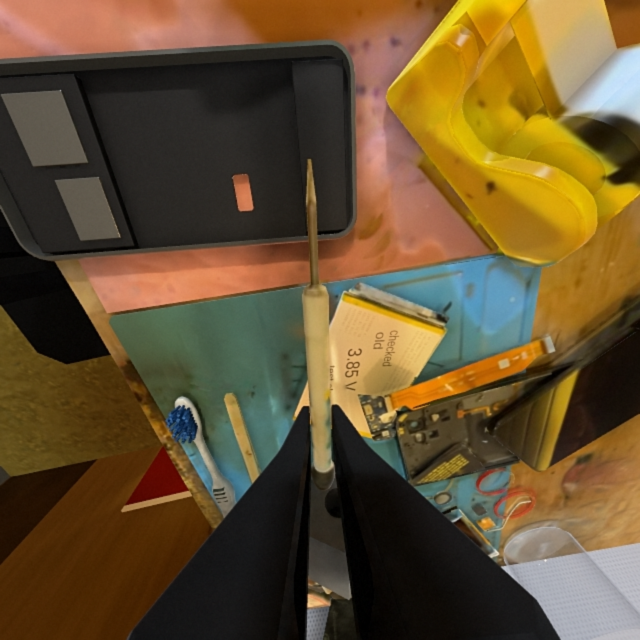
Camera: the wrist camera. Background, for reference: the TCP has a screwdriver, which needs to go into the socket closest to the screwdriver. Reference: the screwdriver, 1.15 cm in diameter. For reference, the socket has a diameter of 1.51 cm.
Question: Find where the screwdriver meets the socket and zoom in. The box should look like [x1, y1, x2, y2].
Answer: [190, 420, 410, 640]
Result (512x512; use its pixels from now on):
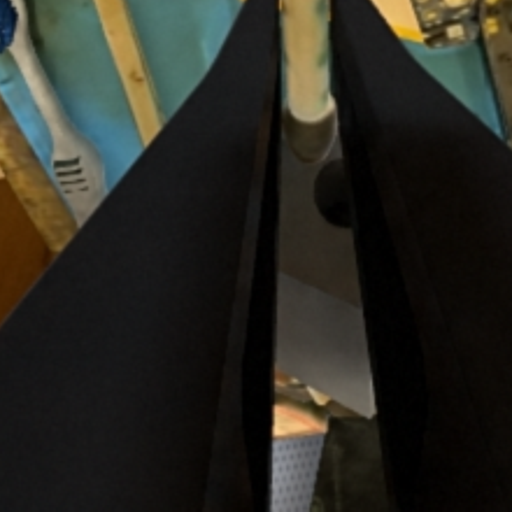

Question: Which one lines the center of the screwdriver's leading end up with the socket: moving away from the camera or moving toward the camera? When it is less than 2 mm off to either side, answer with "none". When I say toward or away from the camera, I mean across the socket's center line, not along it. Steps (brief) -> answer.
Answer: Leading end at [310, 141], socket at [344, 191]
Gap along the axis ≈ 28.0 mm
Pushed straight in, it lands at [314, 222]
Its miss has a component of 31.2 px toward the camera
Scale that way ≈ 4.78 px/mm
Offset = 31.2 / 4.78 = 6.5 mm
So: Away
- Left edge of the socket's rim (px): [312, 191]
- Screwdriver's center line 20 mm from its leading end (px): [307, 79]
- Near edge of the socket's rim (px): [346, 228]
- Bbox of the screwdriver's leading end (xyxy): [287, 117, 333, 166]
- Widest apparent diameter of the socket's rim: 70 px
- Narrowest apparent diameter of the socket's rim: 62 px
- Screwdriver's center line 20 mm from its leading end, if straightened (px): [306, 73]
